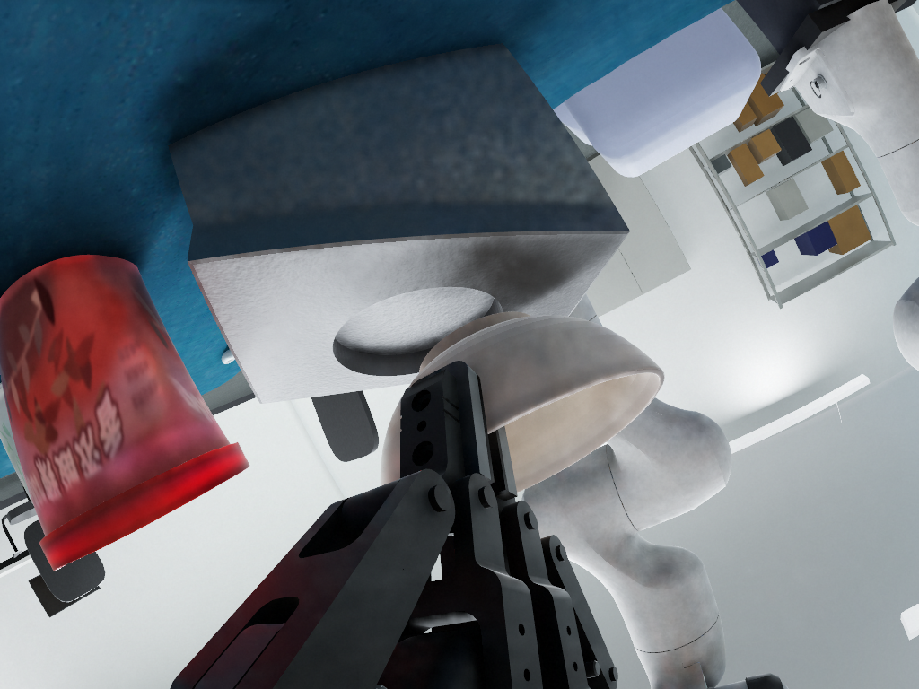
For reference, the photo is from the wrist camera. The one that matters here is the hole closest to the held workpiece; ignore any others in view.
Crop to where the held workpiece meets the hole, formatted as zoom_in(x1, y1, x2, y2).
zoom_in(270, 170, 690, 590)
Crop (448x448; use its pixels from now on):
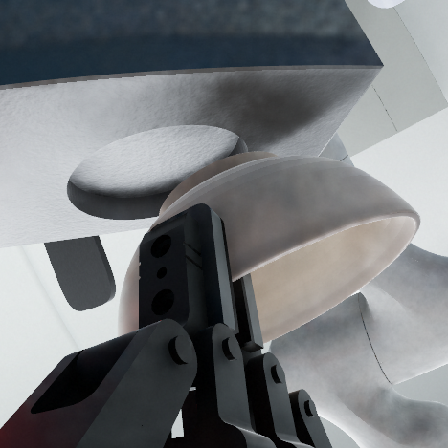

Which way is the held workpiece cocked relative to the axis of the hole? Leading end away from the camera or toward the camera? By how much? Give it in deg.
5° away

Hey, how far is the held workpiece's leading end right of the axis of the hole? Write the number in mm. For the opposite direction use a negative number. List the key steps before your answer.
Leading end at (223, 196), hole at (158, 179)
Gap along the axis ≈ 17.4 mm
Pushed straight in, it lands at (212, 160)
Its miss has a component of 56.7 px right
Scale that way ≈ 2.33 px/mm
Offset = 56.7 / 2.33 = 24.3 mm
Answer: +24.3

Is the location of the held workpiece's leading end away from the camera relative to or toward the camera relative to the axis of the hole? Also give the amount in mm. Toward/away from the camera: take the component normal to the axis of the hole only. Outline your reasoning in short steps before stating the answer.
Leading end at (223, 196), hole at (158, 179)
Gap along the axis ≈ 17.4 mm
Pushed straight in, it lands at (212, 160)
Its miss has a component of 4.5 px toward the camera
Scale that way ≈ 1.09 px/mm
Offset = 4.5 / 1.09 = 4.1 mm
Answer: 4.1 mm toward

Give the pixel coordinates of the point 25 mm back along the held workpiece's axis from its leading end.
(249, 246)

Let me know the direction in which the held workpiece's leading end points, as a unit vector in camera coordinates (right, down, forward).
[-0.38, -0.78, 0.50]
